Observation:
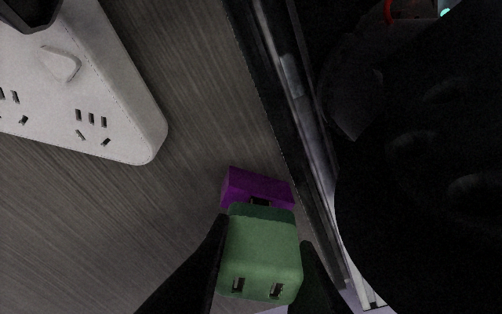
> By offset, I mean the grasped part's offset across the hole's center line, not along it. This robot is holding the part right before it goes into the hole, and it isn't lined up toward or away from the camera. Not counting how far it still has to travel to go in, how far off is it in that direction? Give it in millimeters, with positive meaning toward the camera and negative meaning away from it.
+5.8 mm
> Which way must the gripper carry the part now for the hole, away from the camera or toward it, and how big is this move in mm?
Away from the camera, 5.8 mm.
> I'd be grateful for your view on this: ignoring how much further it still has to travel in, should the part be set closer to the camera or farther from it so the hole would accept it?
farther
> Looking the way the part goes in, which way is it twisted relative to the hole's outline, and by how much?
Counterclockwise, 12°
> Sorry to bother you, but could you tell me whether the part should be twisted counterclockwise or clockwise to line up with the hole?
Clockwise
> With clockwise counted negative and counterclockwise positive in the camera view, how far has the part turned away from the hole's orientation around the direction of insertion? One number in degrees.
+12°
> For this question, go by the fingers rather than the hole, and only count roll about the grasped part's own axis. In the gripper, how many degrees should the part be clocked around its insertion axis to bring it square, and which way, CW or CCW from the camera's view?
12° CW
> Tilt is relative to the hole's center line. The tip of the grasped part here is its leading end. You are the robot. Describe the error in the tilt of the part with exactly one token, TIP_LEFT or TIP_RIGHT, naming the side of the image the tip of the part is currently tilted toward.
TIP_RIGHT
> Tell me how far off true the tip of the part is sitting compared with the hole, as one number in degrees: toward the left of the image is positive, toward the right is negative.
-7°
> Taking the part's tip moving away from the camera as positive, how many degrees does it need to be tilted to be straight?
-2°
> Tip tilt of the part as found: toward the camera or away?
As found, the tip is tilted 2° away from the camera.
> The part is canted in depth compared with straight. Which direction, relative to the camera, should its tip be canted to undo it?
Toward the camera
